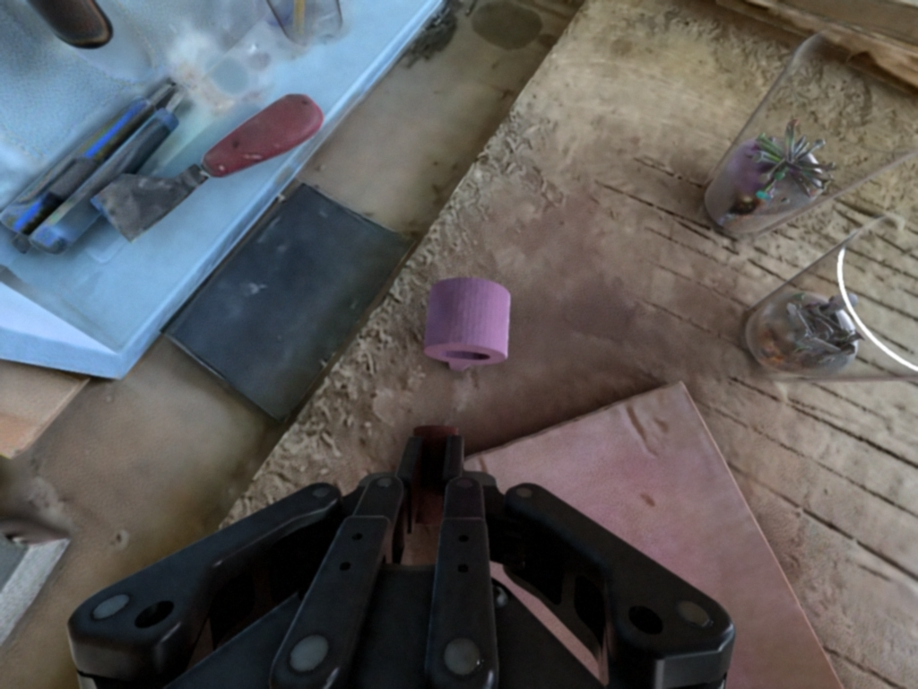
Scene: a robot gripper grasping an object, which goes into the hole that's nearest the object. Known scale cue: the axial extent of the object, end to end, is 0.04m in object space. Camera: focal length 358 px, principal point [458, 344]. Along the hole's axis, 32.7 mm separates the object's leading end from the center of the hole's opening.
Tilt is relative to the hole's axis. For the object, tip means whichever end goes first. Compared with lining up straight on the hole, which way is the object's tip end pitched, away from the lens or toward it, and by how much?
Away from the lens, 3°

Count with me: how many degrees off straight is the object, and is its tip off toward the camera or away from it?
3 degrees, away from the camera.

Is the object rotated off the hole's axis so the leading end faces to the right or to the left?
Left

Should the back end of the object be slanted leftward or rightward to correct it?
It should be slanted leftward.

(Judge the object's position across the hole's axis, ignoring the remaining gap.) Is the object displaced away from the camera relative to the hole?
Yes

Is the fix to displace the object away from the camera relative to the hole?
No

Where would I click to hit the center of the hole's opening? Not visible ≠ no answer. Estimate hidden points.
[464, 355]

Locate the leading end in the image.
[435, 426]

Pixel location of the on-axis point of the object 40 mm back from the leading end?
[433, 523]

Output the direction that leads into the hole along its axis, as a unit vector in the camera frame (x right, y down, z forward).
[0.09, -0.96, 0.26]

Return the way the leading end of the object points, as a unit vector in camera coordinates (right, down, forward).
[0.00, -0.95, 0.32]

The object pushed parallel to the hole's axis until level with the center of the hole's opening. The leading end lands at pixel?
[442, 356]

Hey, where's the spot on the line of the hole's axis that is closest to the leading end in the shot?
[458, 427]

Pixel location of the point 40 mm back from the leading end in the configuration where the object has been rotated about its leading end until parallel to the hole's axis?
[426, 522]
